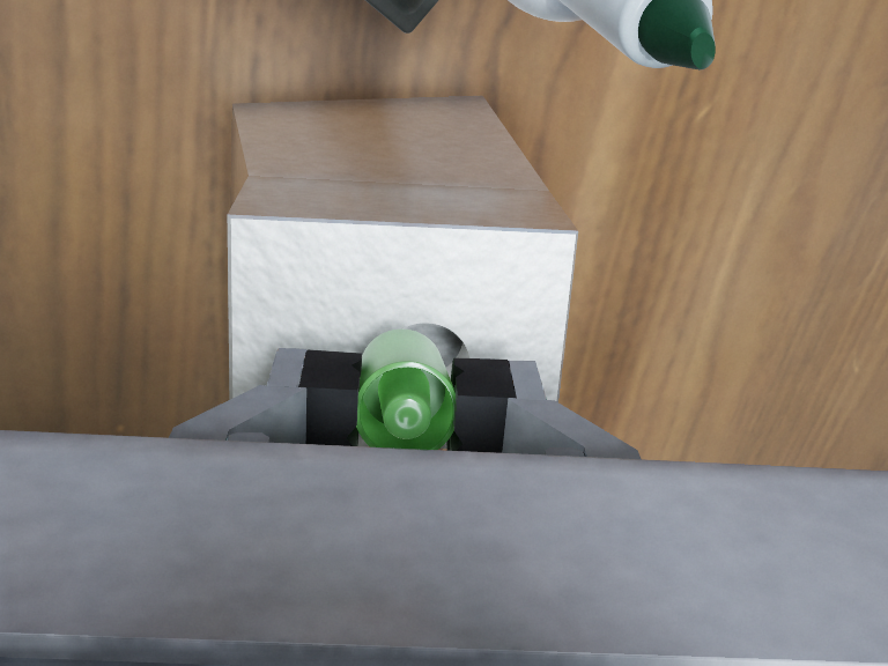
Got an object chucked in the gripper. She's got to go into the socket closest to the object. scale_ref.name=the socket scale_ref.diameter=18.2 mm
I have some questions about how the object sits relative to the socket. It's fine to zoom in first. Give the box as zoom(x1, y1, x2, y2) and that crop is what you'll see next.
zoom(300, 230, 540, 470)
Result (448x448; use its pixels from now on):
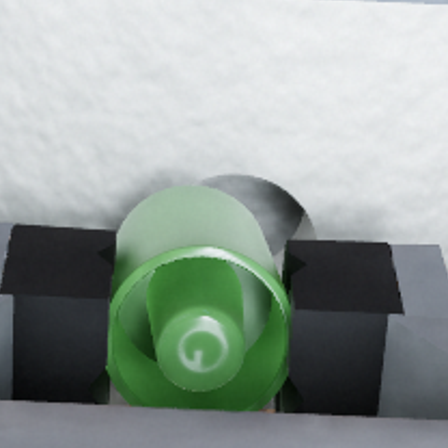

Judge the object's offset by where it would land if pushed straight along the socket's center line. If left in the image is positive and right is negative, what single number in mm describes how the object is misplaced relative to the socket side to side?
+4.5 mm

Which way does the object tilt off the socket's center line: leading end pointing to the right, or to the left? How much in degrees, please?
1.0° left

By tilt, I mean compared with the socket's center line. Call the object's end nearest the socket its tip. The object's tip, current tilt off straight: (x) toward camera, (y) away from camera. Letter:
y

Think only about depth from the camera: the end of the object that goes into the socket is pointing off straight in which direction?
Away from the camera

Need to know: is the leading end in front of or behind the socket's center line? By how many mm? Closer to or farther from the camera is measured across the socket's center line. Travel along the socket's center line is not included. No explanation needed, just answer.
4.5 mm in front

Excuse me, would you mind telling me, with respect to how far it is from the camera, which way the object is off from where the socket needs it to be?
Too near the camera

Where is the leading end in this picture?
(189, 258)

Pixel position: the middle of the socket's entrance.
(232, 254)

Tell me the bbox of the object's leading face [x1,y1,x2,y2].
[112, 183, 267, 332]

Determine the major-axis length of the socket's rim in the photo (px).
171

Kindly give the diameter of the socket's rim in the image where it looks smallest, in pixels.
157

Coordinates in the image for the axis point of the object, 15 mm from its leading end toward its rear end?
(195, 307)

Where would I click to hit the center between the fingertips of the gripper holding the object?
(197, 294)

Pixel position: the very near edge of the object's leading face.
(182, 184)

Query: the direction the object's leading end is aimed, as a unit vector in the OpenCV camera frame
[-0.08, -0.26, 0.96]

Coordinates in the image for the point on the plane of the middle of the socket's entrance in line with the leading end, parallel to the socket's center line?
(187, 219)

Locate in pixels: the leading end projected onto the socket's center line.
(237, 295)

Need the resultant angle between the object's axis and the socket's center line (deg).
5.9
